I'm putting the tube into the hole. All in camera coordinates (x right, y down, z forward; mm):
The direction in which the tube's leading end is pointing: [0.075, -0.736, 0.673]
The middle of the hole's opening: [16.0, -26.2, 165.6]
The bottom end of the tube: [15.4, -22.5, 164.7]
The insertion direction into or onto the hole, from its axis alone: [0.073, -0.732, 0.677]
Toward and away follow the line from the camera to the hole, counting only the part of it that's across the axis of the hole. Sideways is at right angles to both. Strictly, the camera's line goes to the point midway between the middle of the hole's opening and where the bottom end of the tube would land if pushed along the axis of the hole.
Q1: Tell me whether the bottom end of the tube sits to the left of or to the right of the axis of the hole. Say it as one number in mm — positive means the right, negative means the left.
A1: -0.4
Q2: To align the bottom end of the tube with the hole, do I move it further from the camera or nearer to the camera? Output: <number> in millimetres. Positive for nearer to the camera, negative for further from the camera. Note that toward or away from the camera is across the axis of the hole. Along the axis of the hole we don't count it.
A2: 1.9
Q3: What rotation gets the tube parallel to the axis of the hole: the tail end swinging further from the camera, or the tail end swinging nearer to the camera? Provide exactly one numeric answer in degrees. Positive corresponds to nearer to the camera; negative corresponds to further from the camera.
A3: 0
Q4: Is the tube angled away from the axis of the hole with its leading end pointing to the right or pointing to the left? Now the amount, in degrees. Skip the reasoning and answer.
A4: 0°
